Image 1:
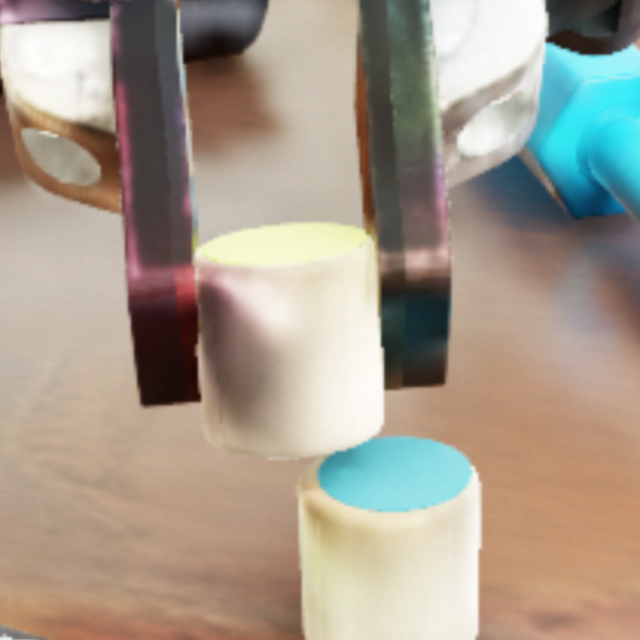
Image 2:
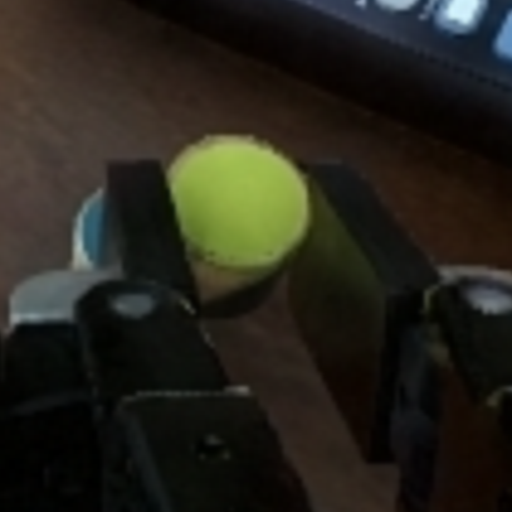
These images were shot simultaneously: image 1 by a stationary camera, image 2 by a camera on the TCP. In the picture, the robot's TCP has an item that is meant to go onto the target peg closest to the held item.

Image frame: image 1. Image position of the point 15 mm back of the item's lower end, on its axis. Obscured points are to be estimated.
[285, 287]
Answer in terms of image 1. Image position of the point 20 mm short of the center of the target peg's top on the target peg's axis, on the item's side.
[384, 289]
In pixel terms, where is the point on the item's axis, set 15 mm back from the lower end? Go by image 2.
[232, 212]
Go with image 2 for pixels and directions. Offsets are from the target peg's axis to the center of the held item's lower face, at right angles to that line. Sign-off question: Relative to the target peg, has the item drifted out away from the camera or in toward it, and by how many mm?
In toward the camera, 3.6 mm
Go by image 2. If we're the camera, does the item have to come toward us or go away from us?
away from us
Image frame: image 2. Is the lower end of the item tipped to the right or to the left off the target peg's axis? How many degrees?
left, 3°
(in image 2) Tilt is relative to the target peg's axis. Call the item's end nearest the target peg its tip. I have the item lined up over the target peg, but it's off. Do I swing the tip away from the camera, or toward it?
Toward the camera.
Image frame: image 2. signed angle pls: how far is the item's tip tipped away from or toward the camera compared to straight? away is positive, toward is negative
+8°
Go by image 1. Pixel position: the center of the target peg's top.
[387, 475]
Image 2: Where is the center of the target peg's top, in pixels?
[141, 229]
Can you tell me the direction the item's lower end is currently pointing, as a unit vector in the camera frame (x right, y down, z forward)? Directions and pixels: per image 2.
[-0.02, 0.45, 0.89]
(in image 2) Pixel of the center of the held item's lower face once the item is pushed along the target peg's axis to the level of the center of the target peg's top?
[211, 266]
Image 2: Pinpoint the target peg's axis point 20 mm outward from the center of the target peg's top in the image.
[154, 147]
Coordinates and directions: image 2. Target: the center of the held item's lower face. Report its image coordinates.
[213, 257]
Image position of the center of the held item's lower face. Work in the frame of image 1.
[294, 431]
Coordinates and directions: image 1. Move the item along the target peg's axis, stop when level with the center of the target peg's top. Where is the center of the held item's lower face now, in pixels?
[295, 452]
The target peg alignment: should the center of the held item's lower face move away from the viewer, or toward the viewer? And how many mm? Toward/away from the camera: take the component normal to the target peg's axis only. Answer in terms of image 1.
toward, 5.8 mm
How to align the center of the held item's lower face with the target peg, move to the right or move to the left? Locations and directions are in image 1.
right
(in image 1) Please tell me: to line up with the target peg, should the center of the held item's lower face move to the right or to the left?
right
